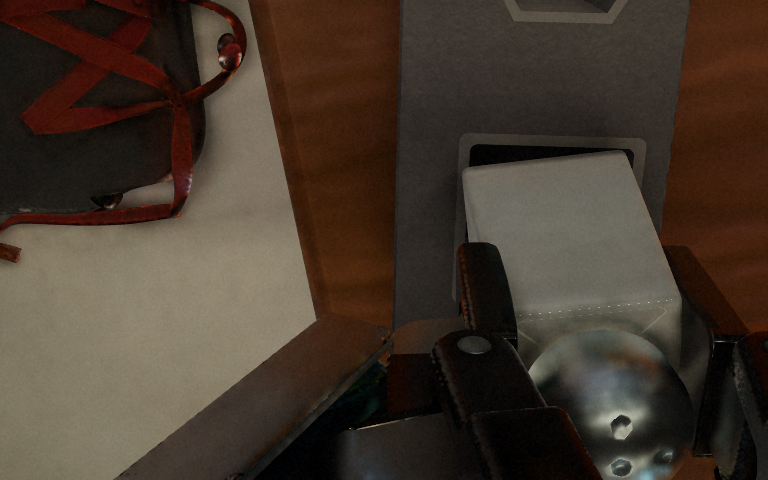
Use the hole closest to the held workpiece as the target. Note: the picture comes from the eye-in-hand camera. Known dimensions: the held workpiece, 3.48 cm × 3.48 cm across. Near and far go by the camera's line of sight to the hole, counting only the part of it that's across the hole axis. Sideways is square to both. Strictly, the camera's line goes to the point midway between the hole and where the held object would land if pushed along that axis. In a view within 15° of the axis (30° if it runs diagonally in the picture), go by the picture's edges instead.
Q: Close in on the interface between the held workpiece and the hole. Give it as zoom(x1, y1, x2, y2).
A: zoom(308, 20, 768, 480)
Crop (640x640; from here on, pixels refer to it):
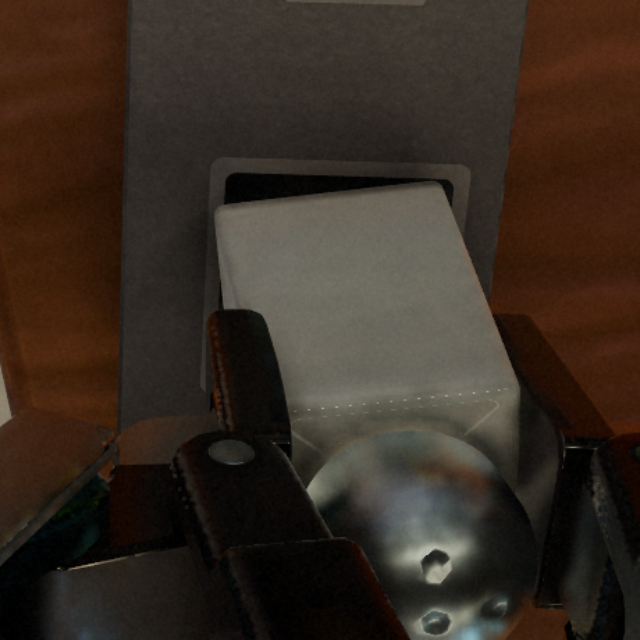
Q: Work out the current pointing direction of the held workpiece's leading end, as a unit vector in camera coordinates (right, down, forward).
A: [0.03, -0.44, 0.90]
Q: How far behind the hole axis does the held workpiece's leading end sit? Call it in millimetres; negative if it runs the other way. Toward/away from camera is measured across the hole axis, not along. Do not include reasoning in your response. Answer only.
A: 0.7
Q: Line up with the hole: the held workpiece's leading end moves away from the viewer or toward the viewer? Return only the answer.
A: toward
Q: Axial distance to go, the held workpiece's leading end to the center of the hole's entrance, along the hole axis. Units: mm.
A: 2.0 mm
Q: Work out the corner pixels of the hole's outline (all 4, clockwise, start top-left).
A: (225,172), (454,179), (430,389), (214,380)
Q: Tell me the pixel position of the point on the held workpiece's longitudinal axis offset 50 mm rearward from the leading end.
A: (386,466)
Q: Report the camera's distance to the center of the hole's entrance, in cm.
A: 20.3 cm
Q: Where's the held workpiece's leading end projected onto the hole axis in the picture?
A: (332,287)
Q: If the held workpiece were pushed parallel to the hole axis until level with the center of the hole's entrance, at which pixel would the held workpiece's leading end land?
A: (330,288)
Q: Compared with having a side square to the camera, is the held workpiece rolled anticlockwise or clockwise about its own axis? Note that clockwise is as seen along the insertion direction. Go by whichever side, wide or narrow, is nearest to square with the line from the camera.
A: clockwise
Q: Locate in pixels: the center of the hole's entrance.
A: (330,283)
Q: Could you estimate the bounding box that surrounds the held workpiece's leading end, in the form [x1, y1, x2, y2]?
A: [212, 176, 445, 397]
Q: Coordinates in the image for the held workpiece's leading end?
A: (332,292)
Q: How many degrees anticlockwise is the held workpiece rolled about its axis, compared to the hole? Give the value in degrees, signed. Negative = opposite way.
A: 9
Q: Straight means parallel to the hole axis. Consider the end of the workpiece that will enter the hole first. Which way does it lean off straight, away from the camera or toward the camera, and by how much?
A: Toward the camera, 6°
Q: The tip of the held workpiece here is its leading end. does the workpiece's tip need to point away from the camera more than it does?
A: yes
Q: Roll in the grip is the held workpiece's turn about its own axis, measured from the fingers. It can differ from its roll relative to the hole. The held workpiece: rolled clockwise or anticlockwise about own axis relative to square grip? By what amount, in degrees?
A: anticlockwise, 7°
